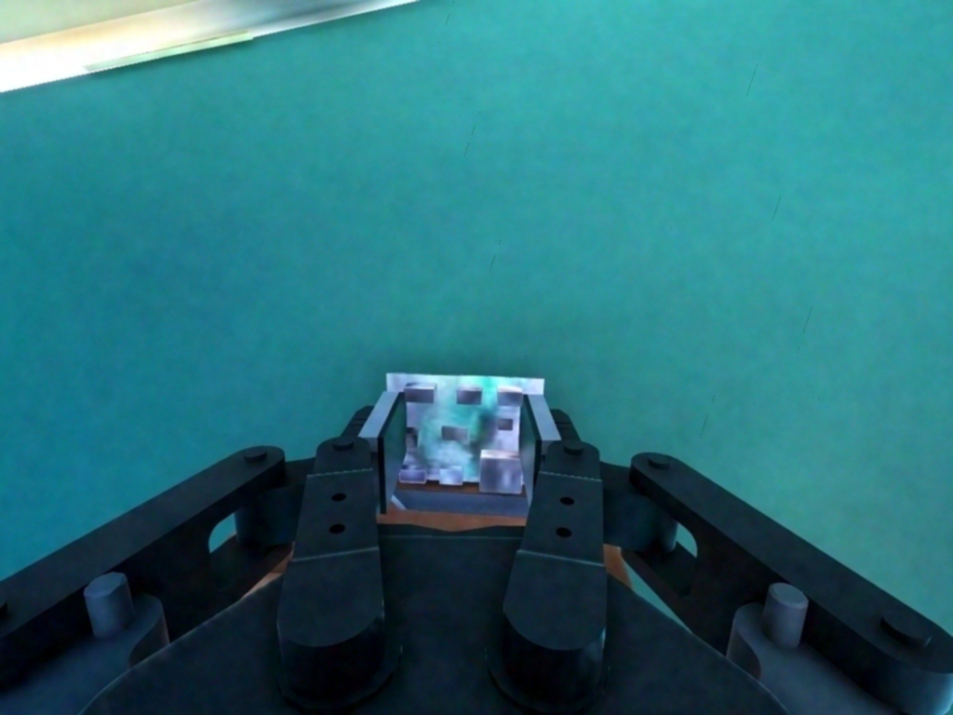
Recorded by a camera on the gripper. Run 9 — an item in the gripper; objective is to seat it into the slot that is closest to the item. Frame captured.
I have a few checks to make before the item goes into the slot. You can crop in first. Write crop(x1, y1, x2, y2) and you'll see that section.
crop(280, 260, 640, 620)
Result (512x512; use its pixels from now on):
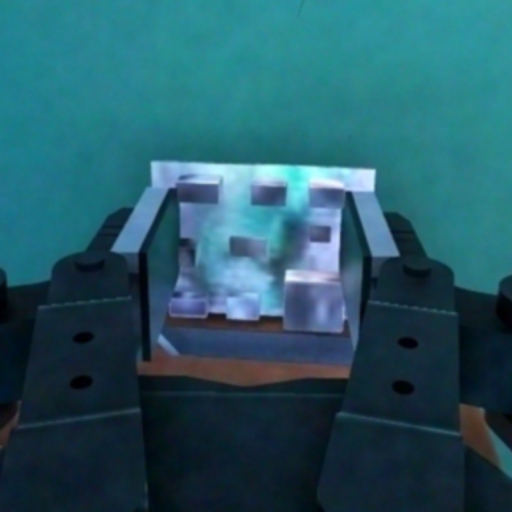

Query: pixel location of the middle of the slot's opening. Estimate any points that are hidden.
(274, 346)

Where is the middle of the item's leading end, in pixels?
(259, 321)

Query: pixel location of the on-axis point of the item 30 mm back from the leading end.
(260, 203)

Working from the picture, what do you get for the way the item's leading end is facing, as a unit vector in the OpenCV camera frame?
[-0.02, 0.97, 0.24]

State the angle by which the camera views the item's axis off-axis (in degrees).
61°

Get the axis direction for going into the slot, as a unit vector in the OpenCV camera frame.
[-0.03, 0.97, 0.24]

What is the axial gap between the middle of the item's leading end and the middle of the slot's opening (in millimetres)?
2 mm

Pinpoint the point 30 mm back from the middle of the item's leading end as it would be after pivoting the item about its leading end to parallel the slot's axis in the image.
(262, 203)

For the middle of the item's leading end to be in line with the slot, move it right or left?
Right

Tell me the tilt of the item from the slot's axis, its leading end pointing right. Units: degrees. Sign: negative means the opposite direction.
1

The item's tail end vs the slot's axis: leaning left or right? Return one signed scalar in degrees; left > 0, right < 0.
1

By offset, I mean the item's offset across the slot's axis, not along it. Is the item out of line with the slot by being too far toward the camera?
No

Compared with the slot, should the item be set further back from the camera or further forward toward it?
Further forward
